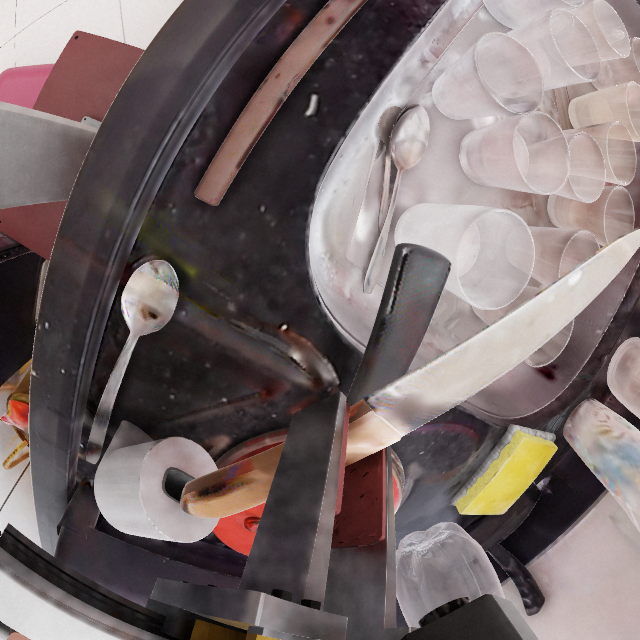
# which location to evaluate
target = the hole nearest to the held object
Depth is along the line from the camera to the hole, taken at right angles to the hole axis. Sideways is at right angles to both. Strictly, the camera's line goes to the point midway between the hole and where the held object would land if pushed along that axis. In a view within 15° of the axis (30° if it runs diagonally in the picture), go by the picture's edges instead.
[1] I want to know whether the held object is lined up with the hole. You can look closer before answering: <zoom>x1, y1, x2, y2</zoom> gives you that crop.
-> <zoom>110, 380, 320, 590</zoom>
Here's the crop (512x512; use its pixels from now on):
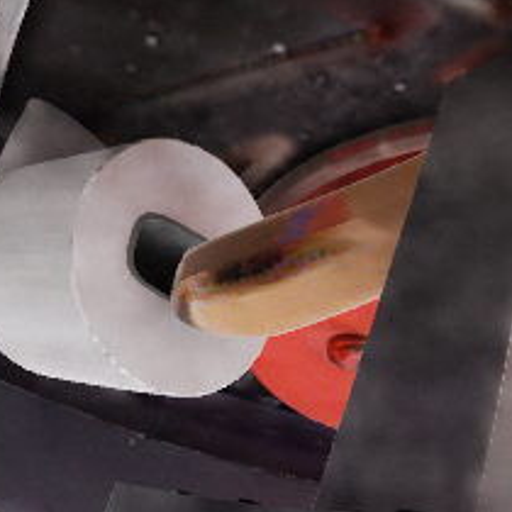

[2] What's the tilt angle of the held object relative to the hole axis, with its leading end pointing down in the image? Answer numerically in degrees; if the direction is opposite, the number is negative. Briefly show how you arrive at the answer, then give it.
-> Leading end at [200, 305]
50 mm back along its center line: [360, 241]
If it were straight, that would be at [380, 295]
The difference has a component of 56.5 px up in the image
At about 5.42 px/mm, that's 56.5 / 5.42 = 10.4 mm
Its tail end leans asin(10.4 / 50) = 12° that way, so its leading end points down in the image
=> 12

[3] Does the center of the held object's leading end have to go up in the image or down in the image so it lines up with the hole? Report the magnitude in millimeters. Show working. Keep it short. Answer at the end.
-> Leading end at [200, 305], hole at [184, 266]
Gap along the axis ≈ 9.1 mm
Pushed straight in, it lands at [174, 305]
Its miss has a component of 38.6 px down in the image
Scale that way ≈ 4.29 px/mm
Offset = 38.6 / 4.29 = 9.0 mm
=> up, 9.0 mm

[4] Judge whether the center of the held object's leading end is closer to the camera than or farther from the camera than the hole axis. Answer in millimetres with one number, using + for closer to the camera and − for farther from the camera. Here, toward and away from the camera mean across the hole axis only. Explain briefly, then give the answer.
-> Leading end at [200, 305], hole at [184, 266]
Gap along the axis ≈ 9.1 mm
Pushed straight in, it lands at [174, 305]
Its miss has a component of 13.6 px closer to the camera
Scale that way ≈ 3.41 px/mm
Offset = 13.6 / 3.41 = 4.0 mm
=> 4.0
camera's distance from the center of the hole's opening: 19.4 cm
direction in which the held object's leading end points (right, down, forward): [-0.79, 0.55, 0.27]
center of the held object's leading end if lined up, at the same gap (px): [209, 265]
